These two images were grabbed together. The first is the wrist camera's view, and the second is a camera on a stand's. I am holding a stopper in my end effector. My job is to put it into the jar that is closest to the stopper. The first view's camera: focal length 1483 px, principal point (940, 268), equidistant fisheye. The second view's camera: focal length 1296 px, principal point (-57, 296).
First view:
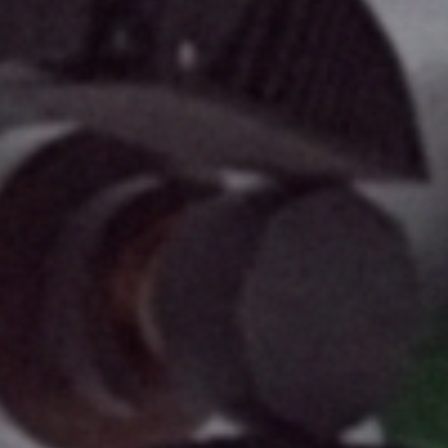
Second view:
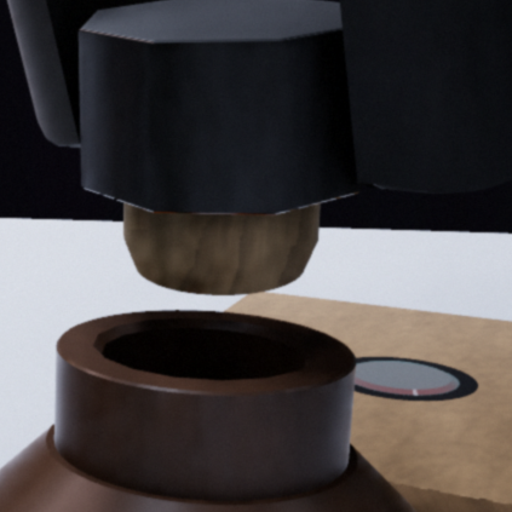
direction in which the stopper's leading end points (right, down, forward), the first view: [-0.92, -0.02, 0.40]
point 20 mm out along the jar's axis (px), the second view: (211, 175)

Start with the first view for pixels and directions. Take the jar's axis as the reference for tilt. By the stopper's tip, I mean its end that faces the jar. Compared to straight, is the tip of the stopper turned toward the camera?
Yes

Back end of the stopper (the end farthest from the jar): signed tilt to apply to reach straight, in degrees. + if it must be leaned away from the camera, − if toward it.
-7°

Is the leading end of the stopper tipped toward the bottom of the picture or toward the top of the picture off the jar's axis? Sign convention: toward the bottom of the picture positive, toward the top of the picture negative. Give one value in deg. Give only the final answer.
2

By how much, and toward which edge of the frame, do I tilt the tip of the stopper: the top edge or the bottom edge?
2° toward the top edge
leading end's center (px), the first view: (194, 303)

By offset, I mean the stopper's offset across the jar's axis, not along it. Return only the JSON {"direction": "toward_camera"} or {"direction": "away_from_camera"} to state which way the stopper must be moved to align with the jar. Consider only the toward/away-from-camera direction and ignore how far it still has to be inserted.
{"direction": "away_from_camera"}

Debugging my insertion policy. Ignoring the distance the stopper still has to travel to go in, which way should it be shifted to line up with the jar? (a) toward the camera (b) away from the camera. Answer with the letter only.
b
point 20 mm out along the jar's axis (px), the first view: (260, 308)
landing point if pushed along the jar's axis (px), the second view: (215, 339)
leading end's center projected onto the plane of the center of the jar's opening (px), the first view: (164, 300)
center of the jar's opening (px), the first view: (184, 300)
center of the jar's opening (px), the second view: (203, 346)
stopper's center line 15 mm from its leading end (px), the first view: (264, 307)
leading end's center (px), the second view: (218, 267)

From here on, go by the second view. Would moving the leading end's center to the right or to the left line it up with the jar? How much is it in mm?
1.3 mm left

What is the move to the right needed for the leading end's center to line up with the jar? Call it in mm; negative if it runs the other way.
-1.3

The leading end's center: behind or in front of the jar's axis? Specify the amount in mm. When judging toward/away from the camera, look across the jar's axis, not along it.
3.2 mm behind
